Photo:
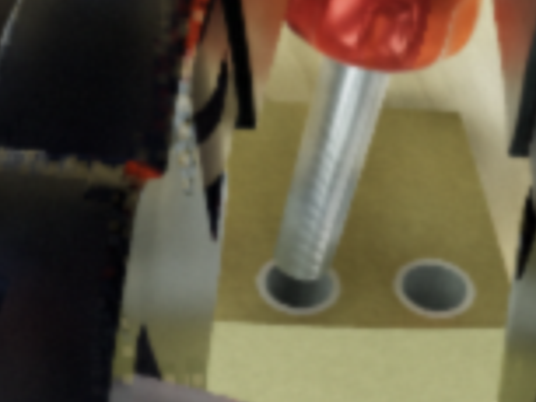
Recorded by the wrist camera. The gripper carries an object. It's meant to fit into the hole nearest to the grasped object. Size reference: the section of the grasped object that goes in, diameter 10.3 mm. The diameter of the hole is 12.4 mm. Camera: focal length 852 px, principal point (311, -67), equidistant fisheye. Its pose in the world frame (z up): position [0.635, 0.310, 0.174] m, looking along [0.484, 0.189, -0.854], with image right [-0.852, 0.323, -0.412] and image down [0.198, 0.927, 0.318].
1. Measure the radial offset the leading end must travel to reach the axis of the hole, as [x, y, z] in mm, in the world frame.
[0.5, -0.2, -1.6]
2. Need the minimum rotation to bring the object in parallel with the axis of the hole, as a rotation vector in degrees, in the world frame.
[0, 0, 6]
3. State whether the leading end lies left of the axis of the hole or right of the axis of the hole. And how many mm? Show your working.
Leading end at (301, 260), hole at (298, 283)
Gap along the axis ≈ 7.7 mm
Pushed straight in, it lands at (298, 289)
Its miss has a component of 0.0 px left
Scale that way ≈ 5.55 px/mm
Offset = 0.0 / 5.55 = 0.0 mm
Final answer: 0.0 mm
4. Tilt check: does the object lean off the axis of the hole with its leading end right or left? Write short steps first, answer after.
Leading end at (301, 260)
30 mm back along its center line: (338, 132)
If it were straight, that would be at (319, 124)
The difference has a component of 19.9 px right
At about 6.51 px/mm, that's 19.9 / 6.51 = 3.1 mm
Its back end leans asin(3.1 / 30) = 6° that way, so its leading end points left
Final answer: left
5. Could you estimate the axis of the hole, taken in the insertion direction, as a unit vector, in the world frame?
[0.45, 0.89, 0.00]
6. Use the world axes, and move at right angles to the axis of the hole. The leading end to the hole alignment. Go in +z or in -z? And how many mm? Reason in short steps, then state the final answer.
Move right ≈ 0.0 mm, along [-0.84, 0.42, -0.34]
Move away from the camera ≈ 1.6 mm, along [0.30, -0.15, -0.94]
z: 0.0 × -0.34 + 1.6 × -0.94 = -1.5 mm
Final answer: -z, 1.5 mm
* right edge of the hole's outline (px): (333, 287)
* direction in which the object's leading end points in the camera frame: [-0.19, 0.88, 0.43]
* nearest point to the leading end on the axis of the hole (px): (302, 254)
